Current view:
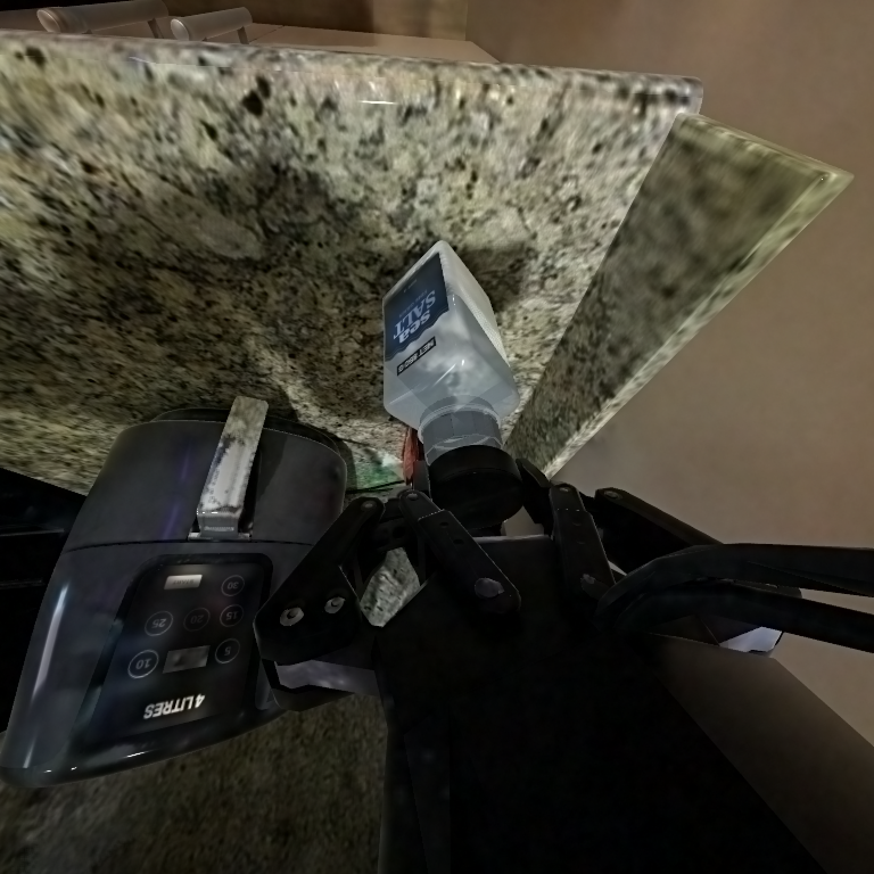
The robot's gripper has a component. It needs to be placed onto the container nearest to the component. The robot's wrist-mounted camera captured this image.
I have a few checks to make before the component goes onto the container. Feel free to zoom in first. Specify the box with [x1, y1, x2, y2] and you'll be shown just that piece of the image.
[390, 390, 540, 540]
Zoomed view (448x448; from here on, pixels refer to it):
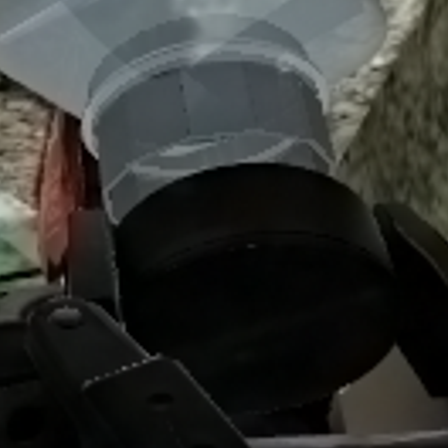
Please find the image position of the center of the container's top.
[219, 193]
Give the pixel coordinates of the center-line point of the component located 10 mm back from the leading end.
[248, 300]
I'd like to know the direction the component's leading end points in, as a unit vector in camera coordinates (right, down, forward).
[-0.06, -0.68, 0.73]
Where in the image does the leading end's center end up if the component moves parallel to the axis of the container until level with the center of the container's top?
[228, 191]
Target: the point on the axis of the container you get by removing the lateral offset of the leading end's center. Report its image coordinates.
[230, 260]
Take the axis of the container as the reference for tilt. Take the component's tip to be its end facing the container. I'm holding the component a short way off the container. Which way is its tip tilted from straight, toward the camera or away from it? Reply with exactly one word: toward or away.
away
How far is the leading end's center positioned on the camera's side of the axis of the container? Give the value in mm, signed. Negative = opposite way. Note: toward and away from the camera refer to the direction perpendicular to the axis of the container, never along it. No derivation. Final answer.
0.0
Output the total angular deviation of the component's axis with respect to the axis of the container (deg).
16
